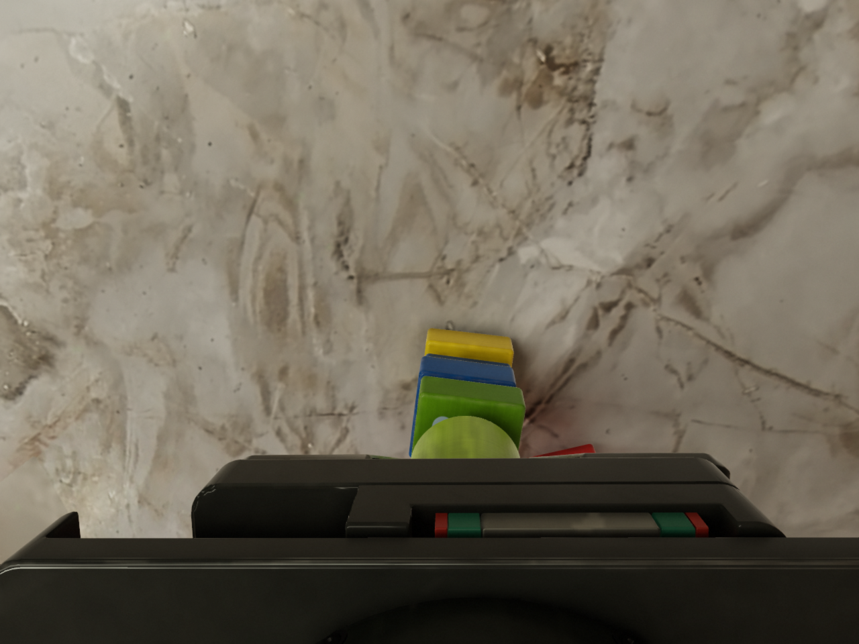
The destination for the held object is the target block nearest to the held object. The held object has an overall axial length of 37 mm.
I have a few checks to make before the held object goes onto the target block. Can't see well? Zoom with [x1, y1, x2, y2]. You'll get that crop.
[340, 330, 580, 570]
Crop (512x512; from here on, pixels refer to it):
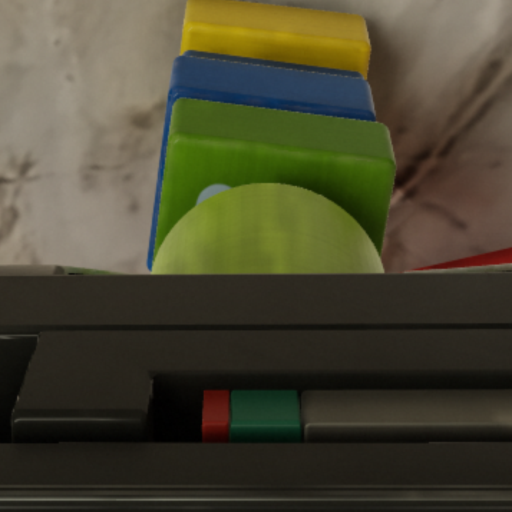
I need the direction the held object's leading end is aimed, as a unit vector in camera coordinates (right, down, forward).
[0.04, -0.15, 0.99]
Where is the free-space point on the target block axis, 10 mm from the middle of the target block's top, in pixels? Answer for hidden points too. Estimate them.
(268, 289)
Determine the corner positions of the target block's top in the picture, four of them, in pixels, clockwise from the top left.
(167, 134), (396, 160), (363, 364), (144, 338)
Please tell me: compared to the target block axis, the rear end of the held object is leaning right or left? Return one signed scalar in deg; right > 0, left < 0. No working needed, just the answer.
0
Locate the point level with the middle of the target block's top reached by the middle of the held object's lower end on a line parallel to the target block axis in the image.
(266, 253)
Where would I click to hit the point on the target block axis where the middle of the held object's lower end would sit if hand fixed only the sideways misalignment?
(268, 293)
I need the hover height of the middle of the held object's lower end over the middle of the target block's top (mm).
10.9
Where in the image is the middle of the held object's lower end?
(267, 294)
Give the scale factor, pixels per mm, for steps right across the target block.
7.9
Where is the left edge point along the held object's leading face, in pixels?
(148, 295)
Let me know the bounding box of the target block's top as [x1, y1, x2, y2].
[144, 134, 396, 364]
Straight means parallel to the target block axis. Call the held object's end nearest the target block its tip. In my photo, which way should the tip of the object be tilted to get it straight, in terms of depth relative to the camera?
Toward the camera
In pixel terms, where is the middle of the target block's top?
(267, 251)
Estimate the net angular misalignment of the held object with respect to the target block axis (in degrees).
9
